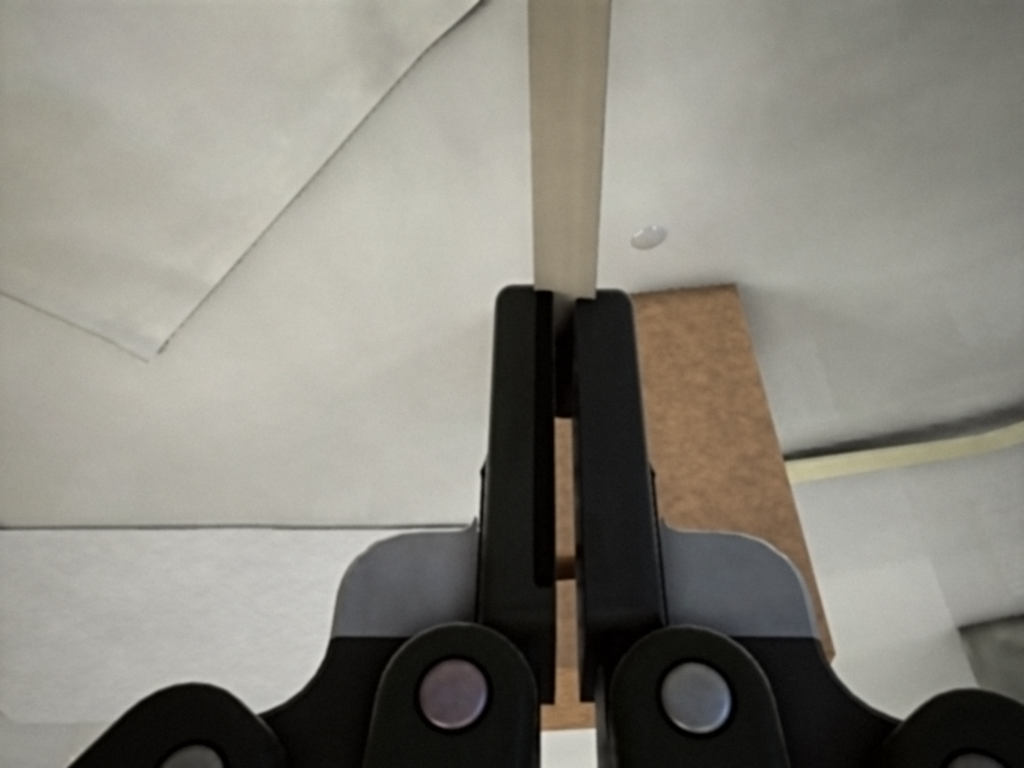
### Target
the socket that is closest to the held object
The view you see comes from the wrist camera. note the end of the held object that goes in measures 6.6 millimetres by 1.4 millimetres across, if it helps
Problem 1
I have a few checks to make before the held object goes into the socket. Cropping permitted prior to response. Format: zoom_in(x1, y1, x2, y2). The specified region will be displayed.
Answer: zoom_in(270, 130, 790, 650)
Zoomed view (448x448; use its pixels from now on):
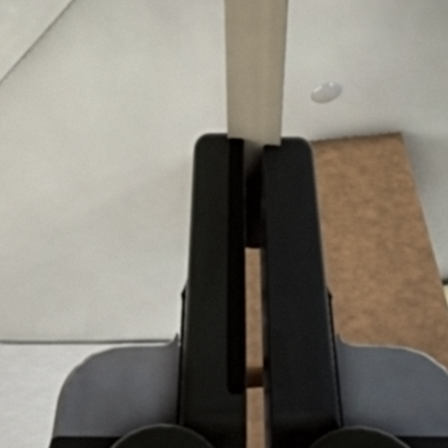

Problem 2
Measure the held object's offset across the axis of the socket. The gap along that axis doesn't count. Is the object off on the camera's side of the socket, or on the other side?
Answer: the camera's side

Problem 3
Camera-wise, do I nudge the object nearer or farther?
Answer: farther
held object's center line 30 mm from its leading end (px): (255, 80)

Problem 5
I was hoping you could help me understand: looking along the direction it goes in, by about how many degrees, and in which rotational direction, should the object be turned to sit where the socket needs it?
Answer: 9° counterclockwise

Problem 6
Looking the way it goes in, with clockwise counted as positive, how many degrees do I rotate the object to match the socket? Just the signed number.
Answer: -9

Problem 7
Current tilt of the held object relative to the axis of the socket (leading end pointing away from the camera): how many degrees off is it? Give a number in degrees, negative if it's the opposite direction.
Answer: -3

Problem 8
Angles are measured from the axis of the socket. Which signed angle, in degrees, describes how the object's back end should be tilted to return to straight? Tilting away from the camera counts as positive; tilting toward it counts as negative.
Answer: -3°
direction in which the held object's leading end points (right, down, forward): [0.03, 0.66, 0.75]
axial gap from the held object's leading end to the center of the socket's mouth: 50.5 mm
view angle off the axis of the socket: 26 deg
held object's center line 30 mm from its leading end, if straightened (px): (234, 91)
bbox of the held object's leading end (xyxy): [233, 240, 271, 251]

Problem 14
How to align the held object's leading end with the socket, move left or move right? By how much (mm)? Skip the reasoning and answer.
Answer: left, 1.0 mm

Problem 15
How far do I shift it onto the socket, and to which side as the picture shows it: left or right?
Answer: 1.0 mm to the left
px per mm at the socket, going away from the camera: 4.5
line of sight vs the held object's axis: 39 deg
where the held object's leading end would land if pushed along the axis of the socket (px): (269, 393)

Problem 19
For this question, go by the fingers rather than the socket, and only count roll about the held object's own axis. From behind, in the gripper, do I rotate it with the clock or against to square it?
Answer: against

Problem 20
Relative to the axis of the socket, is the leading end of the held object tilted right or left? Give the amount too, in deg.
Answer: left, 5 deg
